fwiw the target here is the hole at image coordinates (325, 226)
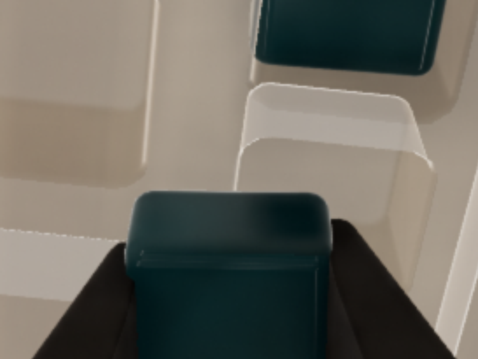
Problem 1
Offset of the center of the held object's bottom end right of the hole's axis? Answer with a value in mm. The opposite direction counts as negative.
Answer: -10.5
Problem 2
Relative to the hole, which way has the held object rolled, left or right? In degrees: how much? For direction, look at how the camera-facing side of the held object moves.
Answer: left, 7°
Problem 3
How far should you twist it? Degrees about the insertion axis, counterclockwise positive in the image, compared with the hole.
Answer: -7
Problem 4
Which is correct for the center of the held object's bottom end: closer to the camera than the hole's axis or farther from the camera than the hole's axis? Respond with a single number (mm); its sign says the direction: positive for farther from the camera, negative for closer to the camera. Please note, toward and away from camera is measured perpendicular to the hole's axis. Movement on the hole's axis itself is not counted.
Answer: -2.7
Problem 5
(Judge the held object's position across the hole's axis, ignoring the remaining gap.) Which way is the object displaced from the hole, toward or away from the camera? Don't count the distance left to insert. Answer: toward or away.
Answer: toward
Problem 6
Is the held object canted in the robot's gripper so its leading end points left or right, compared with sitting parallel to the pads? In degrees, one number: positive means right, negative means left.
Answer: 2
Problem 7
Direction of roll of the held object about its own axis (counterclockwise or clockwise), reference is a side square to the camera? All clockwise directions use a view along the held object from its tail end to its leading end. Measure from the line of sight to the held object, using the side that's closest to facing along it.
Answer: counterclockwise
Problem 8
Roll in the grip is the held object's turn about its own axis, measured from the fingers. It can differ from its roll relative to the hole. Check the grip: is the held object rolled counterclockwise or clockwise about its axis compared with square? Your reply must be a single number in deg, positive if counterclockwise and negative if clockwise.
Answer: 1
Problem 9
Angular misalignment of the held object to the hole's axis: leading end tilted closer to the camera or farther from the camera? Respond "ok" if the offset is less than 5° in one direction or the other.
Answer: ok
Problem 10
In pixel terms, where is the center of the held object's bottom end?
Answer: (232, 256)
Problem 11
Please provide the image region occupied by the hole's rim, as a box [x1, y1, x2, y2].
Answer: [219, 136, 441, 309]
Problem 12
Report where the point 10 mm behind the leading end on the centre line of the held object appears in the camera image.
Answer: (229, 332)
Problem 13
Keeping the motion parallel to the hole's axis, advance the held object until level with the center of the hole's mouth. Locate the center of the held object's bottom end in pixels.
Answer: (233, 209)
